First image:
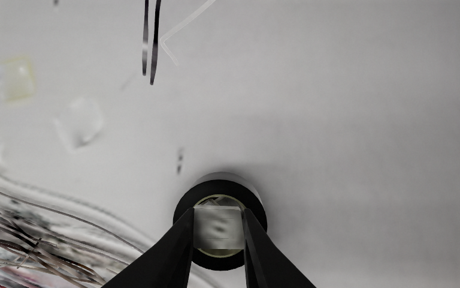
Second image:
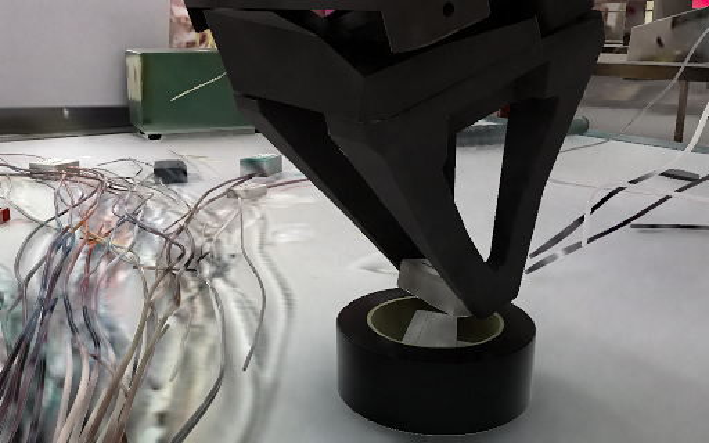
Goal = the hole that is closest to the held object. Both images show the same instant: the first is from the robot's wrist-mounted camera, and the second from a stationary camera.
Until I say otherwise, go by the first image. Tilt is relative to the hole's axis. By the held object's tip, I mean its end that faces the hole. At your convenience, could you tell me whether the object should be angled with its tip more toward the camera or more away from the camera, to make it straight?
Toward

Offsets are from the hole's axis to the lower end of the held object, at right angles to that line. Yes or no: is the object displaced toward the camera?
Yes
